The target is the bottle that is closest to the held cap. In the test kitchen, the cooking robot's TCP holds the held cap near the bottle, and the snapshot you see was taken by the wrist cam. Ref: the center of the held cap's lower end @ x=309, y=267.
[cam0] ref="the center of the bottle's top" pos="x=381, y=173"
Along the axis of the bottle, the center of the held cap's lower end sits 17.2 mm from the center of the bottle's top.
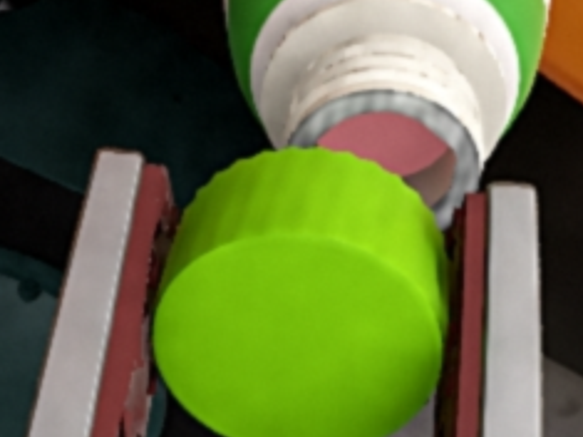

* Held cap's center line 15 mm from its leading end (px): x=297, y=348
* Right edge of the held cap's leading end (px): x=447, y=277
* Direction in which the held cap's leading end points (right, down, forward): [0.13, -0.32, 0.94]
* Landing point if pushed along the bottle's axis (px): x=320, y=177
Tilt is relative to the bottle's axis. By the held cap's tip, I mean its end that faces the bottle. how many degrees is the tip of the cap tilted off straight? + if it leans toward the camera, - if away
-8°
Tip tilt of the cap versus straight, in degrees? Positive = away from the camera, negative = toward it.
+8°
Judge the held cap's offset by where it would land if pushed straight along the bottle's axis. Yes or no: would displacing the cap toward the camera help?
Yes
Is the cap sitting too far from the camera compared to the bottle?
Yes
